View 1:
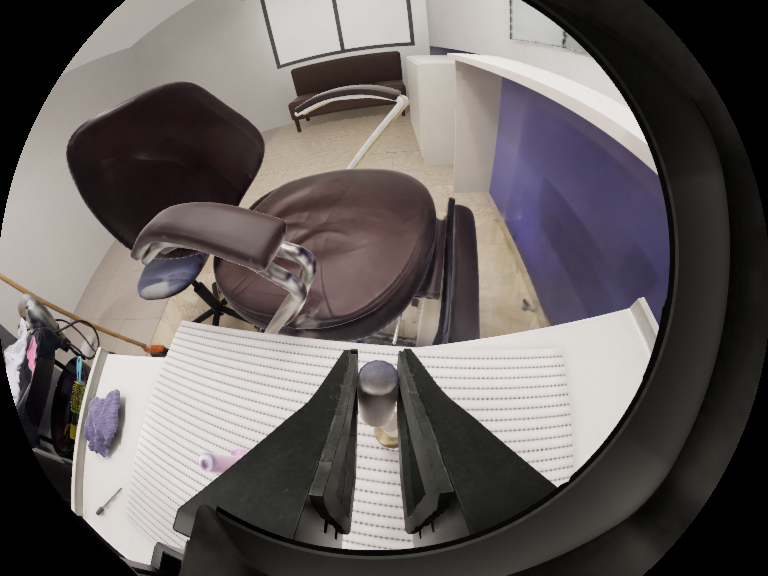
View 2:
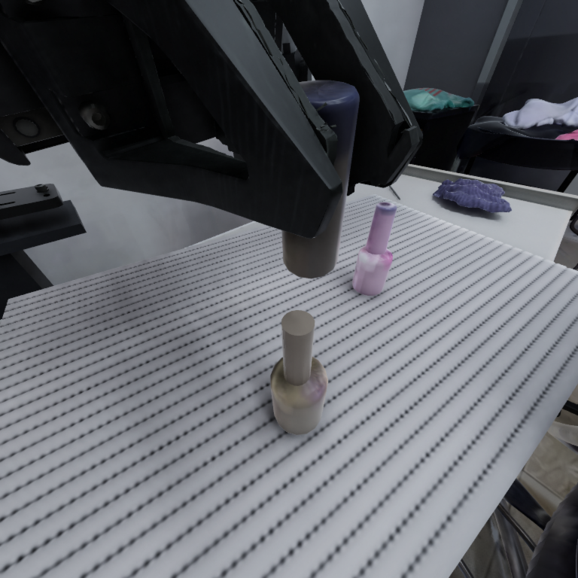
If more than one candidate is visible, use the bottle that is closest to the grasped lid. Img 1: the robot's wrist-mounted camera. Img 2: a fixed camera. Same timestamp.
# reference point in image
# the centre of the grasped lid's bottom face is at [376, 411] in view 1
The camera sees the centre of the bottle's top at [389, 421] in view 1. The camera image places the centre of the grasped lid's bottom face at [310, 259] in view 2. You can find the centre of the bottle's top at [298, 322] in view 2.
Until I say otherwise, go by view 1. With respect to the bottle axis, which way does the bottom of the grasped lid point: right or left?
left
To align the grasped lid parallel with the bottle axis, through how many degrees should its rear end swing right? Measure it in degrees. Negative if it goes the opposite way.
-8
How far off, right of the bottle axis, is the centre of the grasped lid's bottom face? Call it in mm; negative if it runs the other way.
-3
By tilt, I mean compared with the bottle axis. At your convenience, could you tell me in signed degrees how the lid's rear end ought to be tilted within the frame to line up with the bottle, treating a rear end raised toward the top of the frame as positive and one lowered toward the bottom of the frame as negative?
-7°
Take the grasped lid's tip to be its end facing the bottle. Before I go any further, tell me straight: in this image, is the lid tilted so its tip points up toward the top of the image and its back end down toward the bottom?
No
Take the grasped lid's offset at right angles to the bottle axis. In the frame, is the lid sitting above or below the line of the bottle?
Above
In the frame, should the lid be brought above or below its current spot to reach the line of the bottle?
Below
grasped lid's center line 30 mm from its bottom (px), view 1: [377, 386]
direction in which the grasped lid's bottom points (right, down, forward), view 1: [-0.03, 0.70, 0.71]
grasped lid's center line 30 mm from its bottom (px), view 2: [315, 146]
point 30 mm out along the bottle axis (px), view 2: [299, 248]
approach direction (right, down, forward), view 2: [0.01, 0.76, 0.66]
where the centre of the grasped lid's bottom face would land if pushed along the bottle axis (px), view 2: [306, 318]
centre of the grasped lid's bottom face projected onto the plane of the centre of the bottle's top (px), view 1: [383, 420]
